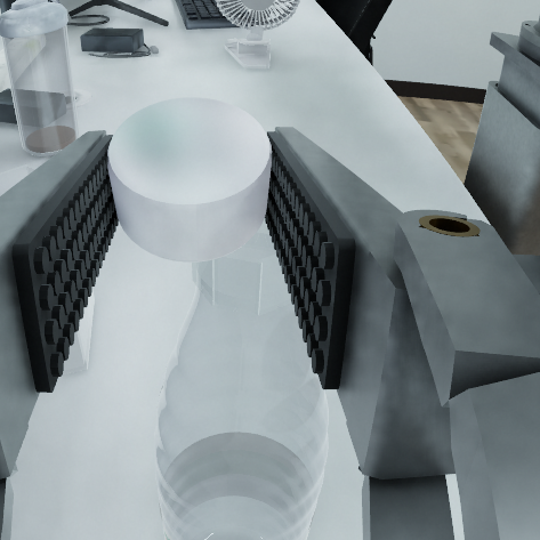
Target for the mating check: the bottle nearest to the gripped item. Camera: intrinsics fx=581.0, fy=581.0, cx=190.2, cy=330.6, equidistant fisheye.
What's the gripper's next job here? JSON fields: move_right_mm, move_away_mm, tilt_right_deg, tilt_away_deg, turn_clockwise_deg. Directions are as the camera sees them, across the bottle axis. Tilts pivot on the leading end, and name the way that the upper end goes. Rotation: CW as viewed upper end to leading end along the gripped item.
{"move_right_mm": 13.5, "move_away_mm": 1.0, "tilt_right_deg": -1, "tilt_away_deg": 16, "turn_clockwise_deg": 0}
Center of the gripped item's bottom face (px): (191, 206)
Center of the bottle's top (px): (251, 226)
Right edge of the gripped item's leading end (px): (265, 208)
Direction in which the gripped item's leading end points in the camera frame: [0.03, 0.50, 0.87]
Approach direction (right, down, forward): [0.03, 0.71, 0.70]
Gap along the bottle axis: 5.8 mm
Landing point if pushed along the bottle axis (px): (192, 227)
